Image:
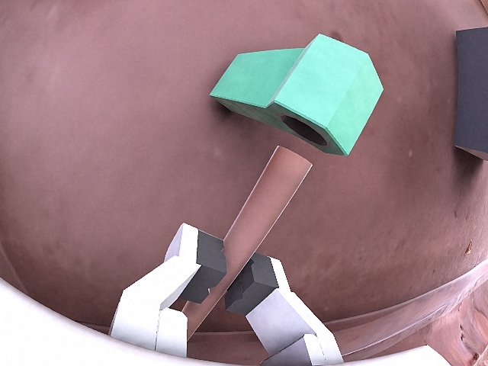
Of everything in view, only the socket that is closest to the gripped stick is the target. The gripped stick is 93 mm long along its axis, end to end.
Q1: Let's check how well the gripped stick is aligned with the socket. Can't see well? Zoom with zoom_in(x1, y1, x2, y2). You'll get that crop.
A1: zoom_in(140, 70, 380, 310)
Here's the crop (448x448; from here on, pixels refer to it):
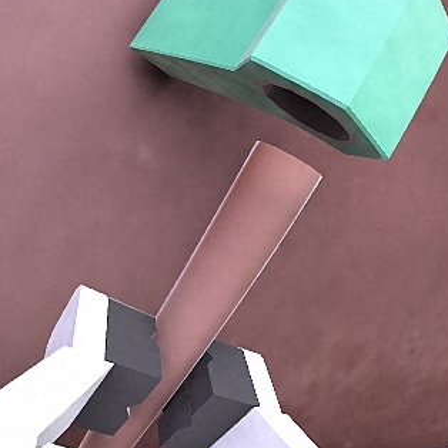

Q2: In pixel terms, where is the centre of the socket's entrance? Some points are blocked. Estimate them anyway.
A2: x=305, y=113

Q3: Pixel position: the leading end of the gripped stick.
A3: x=289, y=158

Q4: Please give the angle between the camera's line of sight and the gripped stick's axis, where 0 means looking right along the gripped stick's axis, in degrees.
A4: 84°

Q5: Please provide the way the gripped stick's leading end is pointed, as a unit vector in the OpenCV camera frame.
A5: [0.48, -0.87, -0.11]

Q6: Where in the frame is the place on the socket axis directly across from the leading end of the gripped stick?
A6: x=279, y=154

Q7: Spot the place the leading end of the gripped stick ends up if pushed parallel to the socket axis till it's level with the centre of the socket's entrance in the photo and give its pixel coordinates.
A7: x=316, y=115

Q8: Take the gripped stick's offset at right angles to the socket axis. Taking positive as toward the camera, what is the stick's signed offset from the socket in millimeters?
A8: +3.0 mm

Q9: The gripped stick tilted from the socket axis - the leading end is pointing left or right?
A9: left

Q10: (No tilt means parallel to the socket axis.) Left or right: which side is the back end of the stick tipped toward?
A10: Right
